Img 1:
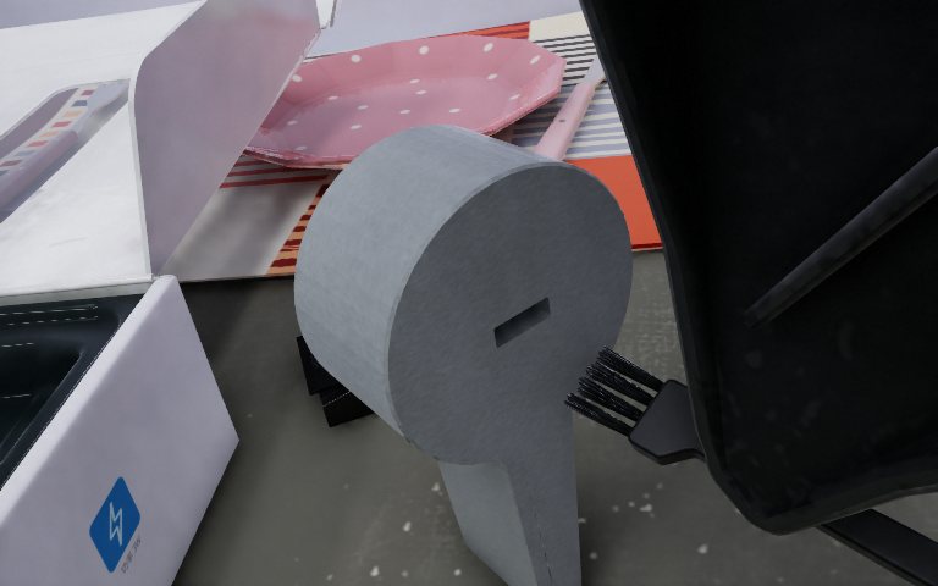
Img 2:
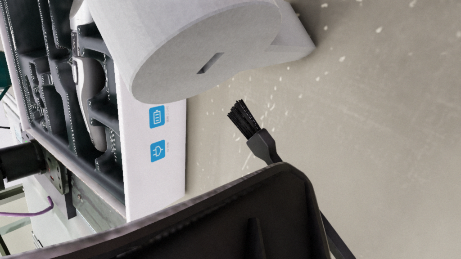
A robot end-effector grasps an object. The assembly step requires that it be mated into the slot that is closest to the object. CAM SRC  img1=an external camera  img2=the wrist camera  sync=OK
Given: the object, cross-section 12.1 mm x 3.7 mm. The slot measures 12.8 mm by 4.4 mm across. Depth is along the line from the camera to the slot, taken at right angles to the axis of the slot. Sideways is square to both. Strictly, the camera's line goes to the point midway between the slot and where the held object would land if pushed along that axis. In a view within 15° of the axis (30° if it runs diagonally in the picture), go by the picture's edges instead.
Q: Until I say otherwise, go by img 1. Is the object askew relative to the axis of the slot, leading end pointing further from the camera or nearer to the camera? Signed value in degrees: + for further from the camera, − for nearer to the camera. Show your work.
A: If it were straight, the object would be seen about 54° from end-on
It's seen about 62° from end-on
Its rear end leans 62 - 54 = 8° further from the camera, so its leading end points nearer to the camera
Answer: -8
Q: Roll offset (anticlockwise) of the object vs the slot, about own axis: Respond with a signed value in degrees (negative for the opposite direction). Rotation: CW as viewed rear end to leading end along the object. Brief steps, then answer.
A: Across its leading end, its midline runs from (561, 404) to (603, 347)
Matched to the slot, that would run from (559, 395) to (605, 356)
So it's rolled about 23° anticlockwise
Answer: 23
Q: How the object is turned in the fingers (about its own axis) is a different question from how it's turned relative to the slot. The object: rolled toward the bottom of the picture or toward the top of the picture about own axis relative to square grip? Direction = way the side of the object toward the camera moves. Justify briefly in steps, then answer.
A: Across its leading end, its midline runs from (561, 404) to (603, 347)
Square in the fingers, that would run from (559, 394) to (605, 357)
So it's rolled about 26° toward the bottom of the picture
Answer: Down
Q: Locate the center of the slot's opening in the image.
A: (522, 322)
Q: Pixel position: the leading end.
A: (583, 375)
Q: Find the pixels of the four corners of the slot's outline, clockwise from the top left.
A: (493, 328), (548, 295), (550, 315), (496, 349)
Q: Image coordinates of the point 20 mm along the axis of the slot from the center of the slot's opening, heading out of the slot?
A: (605, 369)
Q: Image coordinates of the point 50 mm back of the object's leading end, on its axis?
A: (896, 547)
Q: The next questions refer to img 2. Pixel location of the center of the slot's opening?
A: (209, 63)
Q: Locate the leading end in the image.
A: (232, 106)
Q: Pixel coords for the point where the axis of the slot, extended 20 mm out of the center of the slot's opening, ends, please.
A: (236, 113)
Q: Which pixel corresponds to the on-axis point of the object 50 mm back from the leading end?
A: (321, 225)
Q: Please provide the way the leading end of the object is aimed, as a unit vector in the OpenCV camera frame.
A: [-0.58, -0.80, 0.12]
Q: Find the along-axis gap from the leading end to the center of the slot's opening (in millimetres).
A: 16.6 mm
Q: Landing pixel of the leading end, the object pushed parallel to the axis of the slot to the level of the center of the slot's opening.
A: (211, 66)
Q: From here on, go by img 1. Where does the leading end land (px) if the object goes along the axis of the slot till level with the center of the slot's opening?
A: (516, 335)
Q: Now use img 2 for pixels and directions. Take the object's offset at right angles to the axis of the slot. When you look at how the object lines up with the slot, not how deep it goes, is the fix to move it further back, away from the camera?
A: No
